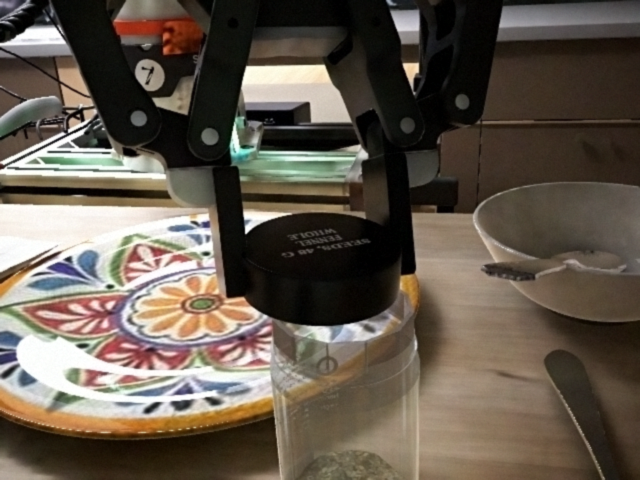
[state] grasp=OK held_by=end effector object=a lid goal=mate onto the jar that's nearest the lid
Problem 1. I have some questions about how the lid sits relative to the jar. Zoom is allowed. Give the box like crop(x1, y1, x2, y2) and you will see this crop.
crop(240, 160, 560, 480)
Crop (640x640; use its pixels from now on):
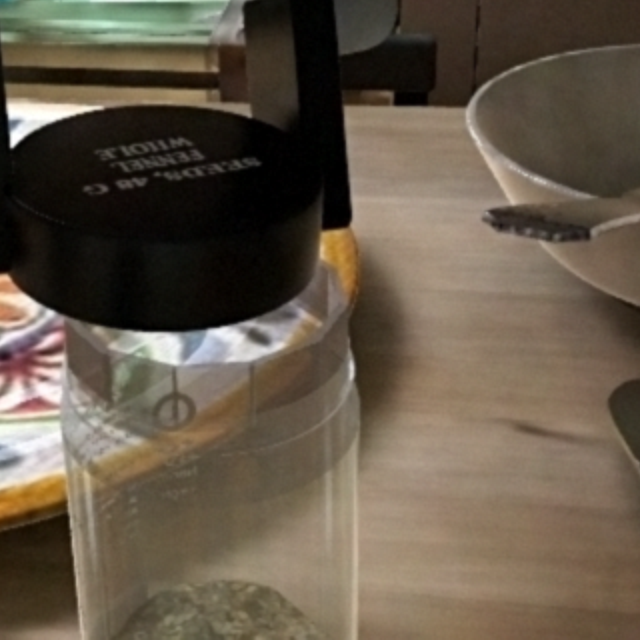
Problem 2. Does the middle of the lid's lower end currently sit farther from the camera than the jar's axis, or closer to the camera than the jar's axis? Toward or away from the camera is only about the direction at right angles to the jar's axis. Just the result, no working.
farther
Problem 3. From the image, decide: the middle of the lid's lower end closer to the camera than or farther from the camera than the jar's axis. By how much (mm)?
6.4 mm farther
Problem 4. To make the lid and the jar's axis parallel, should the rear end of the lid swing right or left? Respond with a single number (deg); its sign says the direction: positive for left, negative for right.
3
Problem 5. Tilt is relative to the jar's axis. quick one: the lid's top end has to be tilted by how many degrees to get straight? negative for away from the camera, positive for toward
-2°
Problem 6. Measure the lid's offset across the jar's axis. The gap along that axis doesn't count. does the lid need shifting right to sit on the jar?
yes
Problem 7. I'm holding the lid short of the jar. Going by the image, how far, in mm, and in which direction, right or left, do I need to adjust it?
6.1 mm, right
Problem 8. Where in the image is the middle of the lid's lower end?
[160, 246]
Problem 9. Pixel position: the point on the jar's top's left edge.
[63, 299]
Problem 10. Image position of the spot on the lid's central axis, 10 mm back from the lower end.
[161, 186]
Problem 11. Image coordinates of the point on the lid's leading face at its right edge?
[320, 247]
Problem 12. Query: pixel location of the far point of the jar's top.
[199, 230]
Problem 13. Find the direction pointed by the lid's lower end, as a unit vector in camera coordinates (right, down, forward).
[-0.01, 0.91, 0.42]
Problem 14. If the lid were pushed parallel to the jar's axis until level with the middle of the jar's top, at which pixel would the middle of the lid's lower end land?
[162, 274]
